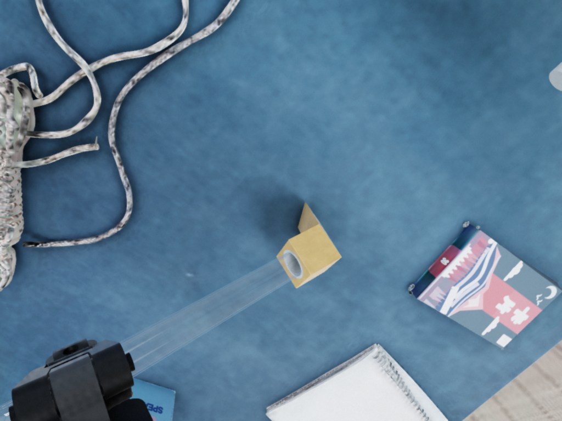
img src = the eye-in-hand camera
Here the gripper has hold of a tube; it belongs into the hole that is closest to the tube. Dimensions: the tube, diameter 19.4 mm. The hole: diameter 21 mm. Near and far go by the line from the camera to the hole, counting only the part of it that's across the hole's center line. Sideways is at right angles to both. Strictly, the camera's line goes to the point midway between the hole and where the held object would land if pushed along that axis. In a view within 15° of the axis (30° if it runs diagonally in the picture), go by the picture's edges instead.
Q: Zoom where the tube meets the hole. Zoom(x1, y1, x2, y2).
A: zoom(200, 190, 350, 340)
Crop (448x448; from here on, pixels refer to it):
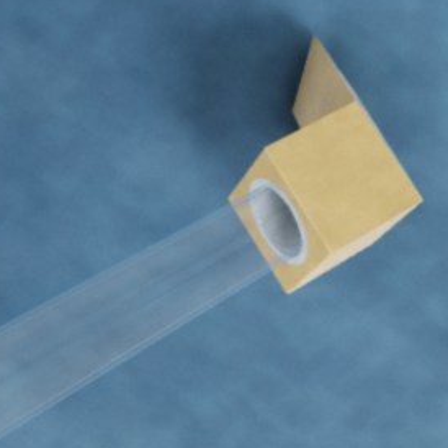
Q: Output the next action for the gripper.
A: Swing the tube's back end 14° to the far side, pivoting on its leading end. Move the tube 11.1 mm to the far side. Then slide it straight in.
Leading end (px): (284,217)
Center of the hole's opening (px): (277,221)
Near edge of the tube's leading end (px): (305,205)
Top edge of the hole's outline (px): (258,187)
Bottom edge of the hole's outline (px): (296,256)
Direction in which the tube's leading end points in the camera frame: [0.69, -0.28, 0.66]
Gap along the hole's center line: 3.0 mm
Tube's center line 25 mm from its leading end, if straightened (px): (204,261)
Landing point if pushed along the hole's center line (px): (293,212)
